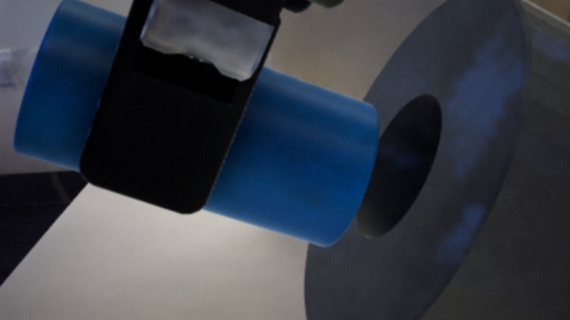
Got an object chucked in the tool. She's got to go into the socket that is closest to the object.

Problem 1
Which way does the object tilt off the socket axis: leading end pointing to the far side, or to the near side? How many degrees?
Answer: 2° to the near side

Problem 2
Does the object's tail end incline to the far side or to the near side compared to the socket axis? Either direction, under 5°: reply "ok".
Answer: ok

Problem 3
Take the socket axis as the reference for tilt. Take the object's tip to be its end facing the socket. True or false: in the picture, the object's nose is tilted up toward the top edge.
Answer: True

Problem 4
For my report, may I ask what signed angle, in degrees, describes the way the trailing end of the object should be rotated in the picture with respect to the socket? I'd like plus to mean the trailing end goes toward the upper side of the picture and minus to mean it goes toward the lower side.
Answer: +5°

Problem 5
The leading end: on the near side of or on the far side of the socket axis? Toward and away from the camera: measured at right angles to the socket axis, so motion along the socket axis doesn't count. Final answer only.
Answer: Near side

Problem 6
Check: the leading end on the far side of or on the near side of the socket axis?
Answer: Near side

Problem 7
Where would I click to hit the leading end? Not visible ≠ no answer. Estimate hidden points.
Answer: [347, 175]

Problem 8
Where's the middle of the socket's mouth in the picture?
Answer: [396, 165]

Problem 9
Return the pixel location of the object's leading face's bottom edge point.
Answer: [322, 245]

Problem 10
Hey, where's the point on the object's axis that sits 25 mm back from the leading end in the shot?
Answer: [226, 135]

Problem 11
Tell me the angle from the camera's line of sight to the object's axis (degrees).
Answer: 73

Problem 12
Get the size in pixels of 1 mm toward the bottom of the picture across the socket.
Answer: 4.4

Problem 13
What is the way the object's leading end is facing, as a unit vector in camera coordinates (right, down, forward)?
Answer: [0.92, 0.31, 0.23]

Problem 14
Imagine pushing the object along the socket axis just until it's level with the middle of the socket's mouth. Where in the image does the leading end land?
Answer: [417, 206]

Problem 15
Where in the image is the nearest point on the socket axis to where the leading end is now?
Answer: [332, 136]

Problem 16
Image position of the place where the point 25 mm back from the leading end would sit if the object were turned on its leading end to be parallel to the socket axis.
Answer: [231, 124]
